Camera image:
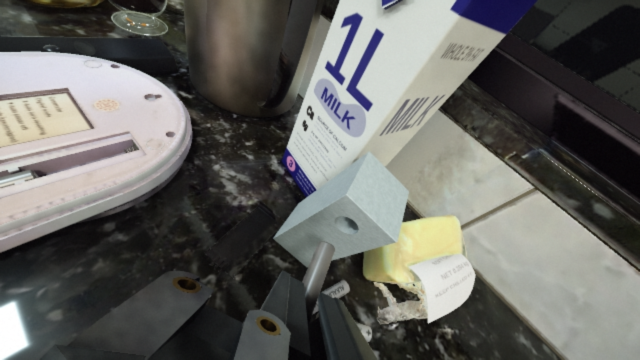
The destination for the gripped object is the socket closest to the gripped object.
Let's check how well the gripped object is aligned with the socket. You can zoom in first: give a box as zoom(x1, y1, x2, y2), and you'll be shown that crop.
zoom(260, 180, 410, 330)
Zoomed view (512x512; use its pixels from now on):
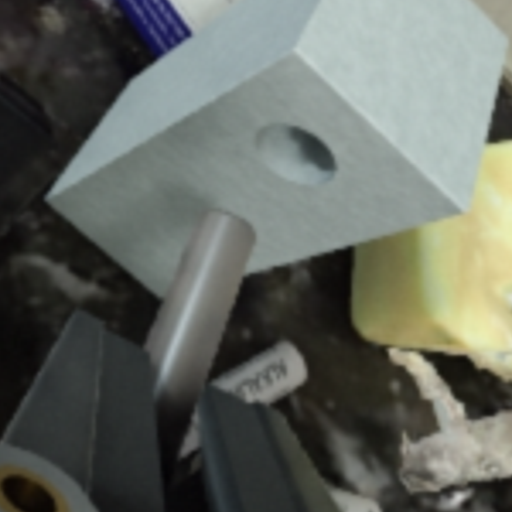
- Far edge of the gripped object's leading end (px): (224, 231)
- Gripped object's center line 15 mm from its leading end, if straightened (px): (189, 299)
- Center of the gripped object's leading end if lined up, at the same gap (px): (266, 216)

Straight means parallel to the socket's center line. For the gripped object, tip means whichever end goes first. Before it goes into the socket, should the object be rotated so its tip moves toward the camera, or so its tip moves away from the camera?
It should be rotated so its tip moves away from the camera.

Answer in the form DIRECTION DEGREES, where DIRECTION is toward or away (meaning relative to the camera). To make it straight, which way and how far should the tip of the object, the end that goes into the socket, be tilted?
away 9.0
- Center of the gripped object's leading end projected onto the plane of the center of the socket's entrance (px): (258, 163)
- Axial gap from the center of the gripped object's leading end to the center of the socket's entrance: 13.1 mm

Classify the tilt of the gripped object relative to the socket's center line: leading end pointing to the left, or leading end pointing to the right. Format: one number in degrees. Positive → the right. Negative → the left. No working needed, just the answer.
-5.3

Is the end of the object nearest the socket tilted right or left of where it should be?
left
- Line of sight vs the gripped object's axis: 69.2°
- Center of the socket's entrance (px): (294, 155)

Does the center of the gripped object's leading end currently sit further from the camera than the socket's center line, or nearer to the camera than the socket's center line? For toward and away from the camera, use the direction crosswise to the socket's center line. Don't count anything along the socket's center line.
Further

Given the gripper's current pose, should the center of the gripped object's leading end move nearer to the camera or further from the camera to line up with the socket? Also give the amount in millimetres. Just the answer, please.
7.0 mm nearer
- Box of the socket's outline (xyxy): [254, 123, 336, 185]
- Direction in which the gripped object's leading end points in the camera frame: [0.37, -0.73, 0.58]
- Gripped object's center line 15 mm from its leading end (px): (195, 308)
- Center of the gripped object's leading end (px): (229, 221)
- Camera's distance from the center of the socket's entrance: 13.1 cm
